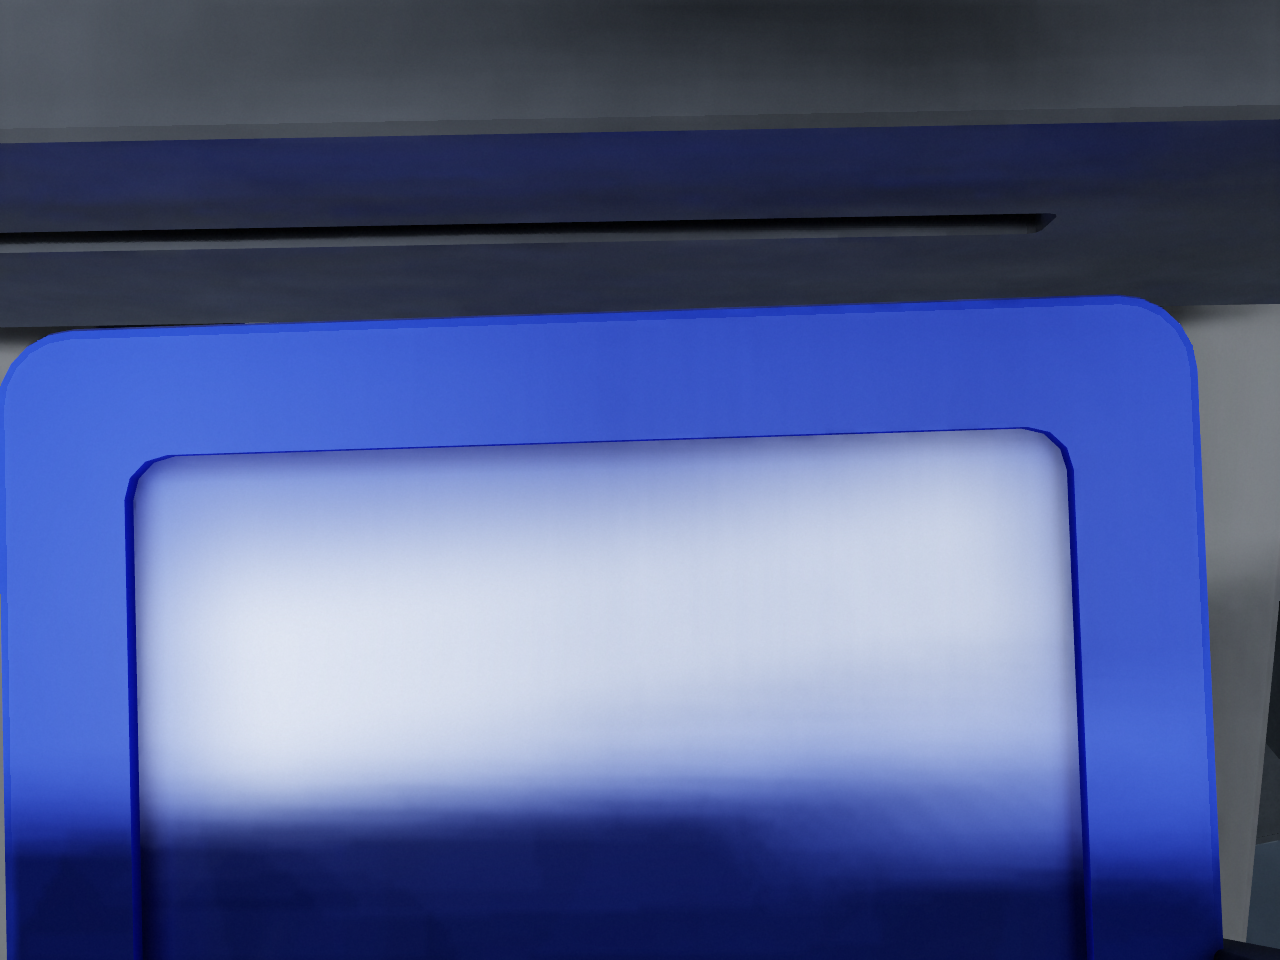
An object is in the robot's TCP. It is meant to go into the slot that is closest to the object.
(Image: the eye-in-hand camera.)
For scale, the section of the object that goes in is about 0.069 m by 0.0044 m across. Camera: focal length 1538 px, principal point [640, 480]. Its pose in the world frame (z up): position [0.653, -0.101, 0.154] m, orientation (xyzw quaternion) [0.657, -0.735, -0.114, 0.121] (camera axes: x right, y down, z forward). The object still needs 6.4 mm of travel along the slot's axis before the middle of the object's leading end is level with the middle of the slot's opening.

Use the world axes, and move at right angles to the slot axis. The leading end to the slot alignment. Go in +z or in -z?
-z

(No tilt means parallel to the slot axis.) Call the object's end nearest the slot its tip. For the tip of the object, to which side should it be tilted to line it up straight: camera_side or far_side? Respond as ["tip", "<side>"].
["tip", "far_side"]

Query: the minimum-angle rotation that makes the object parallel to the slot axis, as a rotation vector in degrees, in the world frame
[0, 2, -1]

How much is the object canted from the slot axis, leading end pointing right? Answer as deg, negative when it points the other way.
-1

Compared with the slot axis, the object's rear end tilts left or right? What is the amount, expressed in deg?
1° right

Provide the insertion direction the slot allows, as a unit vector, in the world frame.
[0.92, -0.09, -0.39]

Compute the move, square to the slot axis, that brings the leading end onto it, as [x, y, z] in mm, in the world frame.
[-1.9, 6.6, -6.1]

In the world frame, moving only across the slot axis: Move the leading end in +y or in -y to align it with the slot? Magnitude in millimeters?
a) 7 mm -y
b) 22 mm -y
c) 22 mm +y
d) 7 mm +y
d

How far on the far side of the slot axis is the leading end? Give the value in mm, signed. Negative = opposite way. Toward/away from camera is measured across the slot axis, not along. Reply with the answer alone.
-7

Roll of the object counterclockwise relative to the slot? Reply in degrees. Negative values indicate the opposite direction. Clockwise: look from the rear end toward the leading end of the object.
1
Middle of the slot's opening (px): [491, 234]
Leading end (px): [593, 315]
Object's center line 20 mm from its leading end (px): [604, 658]
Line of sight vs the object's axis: 82°
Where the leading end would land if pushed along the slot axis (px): [591, 206]
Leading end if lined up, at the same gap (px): [492, 335]
